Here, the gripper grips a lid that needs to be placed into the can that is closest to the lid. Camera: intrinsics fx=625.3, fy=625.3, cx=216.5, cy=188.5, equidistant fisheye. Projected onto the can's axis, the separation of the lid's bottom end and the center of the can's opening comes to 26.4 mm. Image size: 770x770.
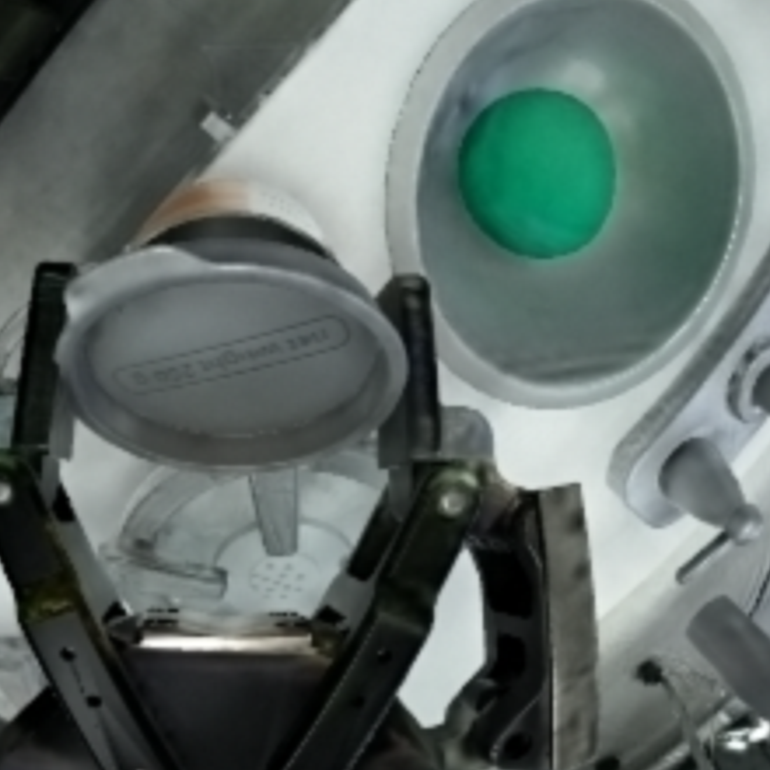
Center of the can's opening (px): [228, 341]
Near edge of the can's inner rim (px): [232, 213]
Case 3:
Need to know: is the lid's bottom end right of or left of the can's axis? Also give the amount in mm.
Right, 0.5 mm
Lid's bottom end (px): [230, 354]
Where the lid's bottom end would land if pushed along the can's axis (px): [231, 309]
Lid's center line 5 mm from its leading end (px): [230, 374]
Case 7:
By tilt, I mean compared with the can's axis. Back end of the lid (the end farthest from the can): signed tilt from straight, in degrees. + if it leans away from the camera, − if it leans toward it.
28°
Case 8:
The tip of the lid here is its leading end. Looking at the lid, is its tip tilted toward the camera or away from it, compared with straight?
toward
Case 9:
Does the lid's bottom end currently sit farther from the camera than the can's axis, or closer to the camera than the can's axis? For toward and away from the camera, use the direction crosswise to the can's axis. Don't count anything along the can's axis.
Closer
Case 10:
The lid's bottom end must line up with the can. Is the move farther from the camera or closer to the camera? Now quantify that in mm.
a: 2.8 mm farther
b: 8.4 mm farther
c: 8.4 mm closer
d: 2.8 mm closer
b
